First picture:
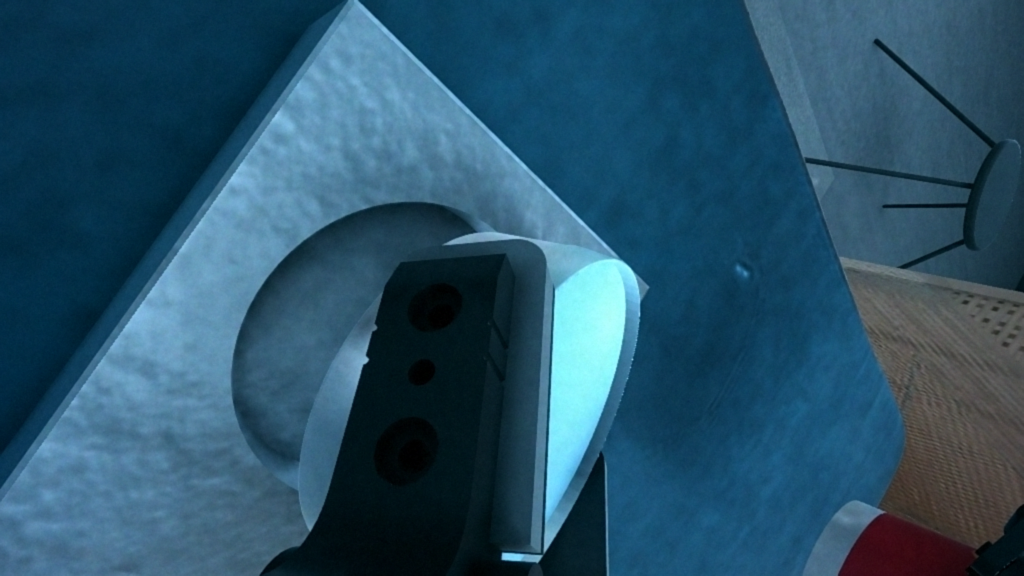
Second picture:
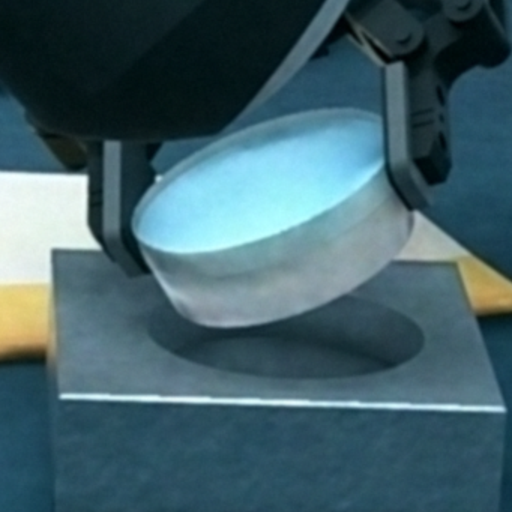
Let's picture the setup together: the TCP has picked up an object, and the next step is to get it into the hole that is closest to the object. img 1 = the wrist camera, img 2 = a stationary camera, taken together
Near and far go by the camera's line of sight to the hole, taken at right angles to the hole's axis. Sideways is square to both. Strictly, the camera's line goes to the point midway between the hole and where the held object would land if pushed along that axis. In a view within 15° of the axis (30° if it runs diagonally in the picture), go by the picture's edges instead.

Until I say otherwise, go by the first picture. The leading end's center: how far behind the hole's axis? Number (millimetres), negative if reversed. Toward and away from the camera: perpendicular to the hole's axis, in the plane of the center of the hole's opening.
-1.5

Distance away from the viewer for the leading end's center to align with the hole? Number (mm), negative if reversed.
1.5

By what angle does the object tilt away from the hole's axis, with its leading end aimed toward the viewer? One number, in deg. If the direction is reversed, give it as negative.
21.8

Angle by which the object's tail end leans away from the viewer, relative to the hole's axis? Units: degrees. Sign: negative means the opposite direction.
21.8

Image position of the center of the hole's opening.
(410, 360)

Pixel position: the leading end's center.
(445, 391)

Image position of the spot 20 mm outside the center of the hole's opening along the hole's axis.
(445, 392)

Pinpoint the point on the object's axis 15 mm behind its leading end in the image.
(500, 423)

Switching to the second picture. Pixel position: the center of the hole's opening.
(285, 331)

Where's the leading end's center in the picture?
(294, 259)

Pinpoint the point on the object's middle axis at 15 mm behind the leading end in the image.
(276, 214)

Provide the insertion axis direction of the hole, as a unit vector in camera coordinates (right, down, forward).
[-0.06, 0.94, 0.35]

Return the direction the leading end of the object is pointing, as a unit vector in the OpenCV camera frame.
[0.33, 0.83, 0.45]

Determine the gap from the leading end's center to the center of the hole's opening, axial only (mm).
21.7

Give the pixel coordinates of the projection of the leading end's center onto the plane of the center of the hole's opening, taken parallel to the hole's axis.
(290, 332)

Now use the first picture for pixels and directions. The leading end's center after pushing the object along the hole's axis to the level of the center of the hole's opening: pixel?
(407, 355)

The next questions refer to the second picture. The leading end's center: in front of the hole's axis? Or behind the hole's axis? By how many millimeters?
0.5 mm in front

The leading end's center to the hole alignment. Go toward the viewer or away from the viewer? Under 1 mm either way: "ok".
ok
